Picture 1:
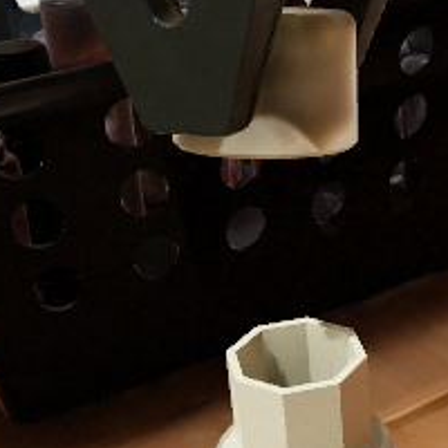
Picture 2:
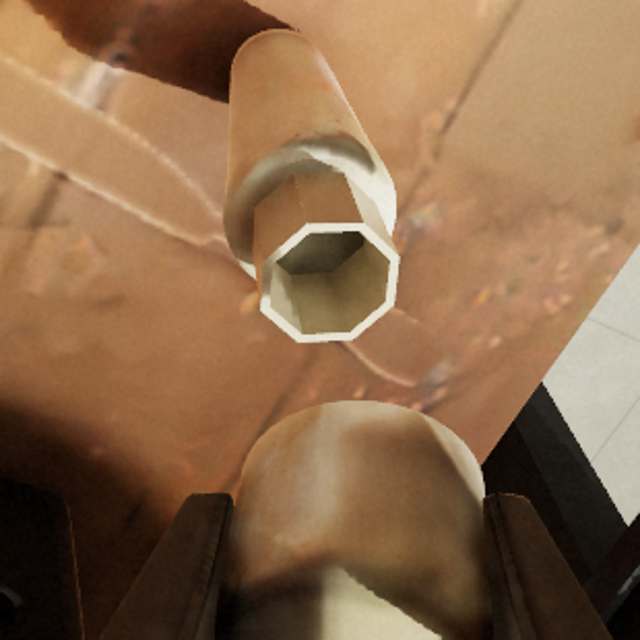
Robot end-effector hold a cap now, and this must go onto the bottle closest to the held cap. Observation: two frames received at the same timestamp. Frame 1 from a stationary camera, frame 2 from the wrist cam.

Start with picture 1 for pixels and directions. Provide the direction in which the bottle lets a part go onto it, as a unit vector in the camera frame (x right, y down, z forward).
[0.06, 0.90, 0.43]
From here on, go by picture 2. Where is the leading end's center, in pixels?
(361, 483)
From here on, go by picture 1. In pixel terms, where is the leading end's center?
(266, 146)
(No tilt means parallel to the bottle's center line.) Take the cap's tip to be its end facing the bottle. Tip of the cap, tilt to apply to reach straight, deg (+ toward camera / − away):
-13.9°
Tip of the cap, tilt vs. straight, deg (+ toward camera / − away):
13.9°
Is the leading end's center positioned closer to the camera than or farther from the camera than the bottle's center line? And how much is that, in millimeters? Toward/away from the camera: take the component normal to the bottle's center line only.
3.5 mm farther
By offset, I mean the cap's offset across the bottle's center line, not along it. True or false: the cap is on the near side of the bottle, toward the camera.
False
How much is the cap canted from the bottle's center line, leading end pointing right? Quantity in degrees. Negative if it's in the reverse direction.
-4.6
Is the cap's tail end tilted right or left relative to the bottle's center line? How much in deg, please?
4.6° right
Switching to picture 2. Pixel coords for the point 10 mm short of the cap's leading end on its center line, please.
(357, 568)
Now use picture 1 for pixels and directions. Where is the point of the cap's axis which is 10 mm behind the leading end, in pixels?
(265, 78)
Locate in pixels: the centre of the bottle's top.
(296, 353)
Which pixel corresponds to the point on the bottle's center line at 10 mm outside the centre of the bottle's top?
(291, 298)
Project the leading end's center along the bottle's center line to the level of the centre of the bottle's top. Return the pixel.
(284, 343)
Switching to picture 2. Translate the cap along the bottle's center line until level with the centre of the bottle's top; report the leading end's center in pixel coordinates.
(316, 303)
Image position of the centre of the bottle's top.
(330, 283)
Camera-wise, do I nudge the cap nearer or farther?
nearer
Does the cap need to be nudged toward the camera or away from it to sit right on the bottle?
Toward it
